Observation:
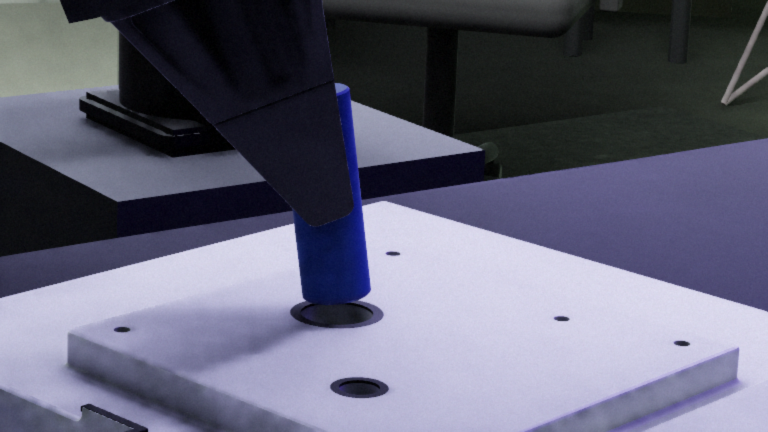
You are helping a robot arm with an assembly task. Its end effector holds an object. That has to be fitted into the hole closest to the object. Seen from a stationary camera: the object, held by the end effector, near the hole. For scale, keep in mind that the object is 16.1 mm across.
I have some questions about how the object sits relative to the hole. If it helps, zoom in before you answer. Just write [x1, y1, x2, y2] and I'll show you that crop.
[270, 180, 410, 320]
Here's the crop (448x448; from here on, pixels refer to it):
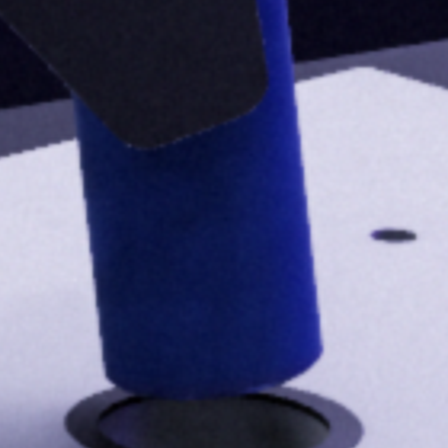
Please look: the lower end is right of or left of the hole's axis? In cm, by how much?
0.01 cm left
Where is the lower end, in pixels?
[214, 367]
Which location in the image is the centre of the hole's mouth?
[214, 425]
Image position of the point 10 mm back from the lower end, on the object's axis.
[199, 237]
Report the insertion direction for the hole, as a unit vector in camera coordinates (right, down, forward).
[-0.04, 0.96, 0.28]
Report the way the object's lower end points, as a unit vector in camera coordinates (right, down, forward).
[0.10, 0.96, 0.27]
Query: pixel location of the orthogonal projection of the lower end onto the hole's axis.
[216, 367]
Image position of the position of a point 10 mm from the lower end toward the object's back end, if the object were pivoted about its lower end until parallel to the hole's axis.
[218, 236]
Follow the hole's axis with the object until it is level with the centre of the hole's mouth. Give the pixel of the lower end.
[212, 425]
